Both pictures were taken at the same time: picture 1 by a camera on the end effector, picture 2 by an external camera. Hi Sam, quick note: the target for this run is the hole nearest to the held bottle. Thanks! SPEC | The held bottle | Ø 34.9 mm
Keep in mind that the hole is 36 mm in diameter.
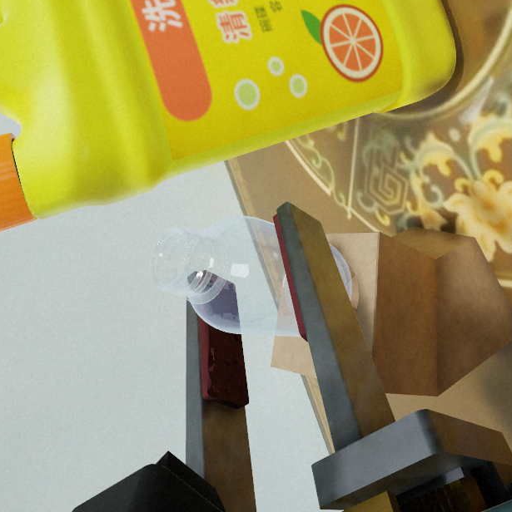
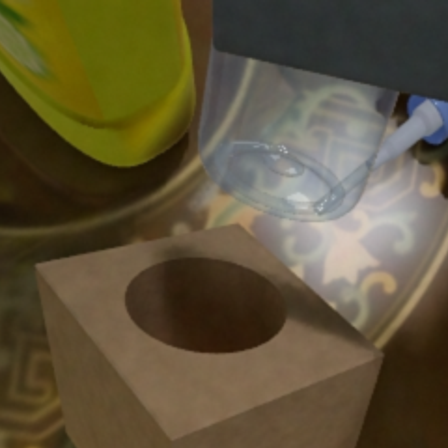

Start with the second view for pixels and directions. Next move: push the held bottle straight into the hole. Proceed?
Not yet. Swing the held bottle's back end 7° to the left, pivoting on its leading end. Move the held bottle 1.29 cm to the left and 0.89 cm toward the viewer. Then guide it straight in.
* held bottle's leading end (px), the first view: [315, 286]
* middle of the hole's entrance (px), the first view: [324, 294]
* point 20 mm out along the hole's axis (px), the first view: [296, 286]
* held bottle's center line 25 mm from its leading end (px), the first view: [276, 279]
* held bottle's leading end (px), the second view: [279, 181]
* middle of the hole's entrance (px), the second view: [208, 301]
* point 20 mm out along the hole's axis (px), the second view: [212, 220]
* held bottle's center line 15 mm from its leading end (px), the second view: [297, 107]
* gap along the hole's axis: 2.62 cm
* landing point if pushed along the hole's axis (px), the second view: [266, 287]
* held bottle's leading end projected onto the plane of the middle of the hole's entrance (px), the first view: [353, 298]
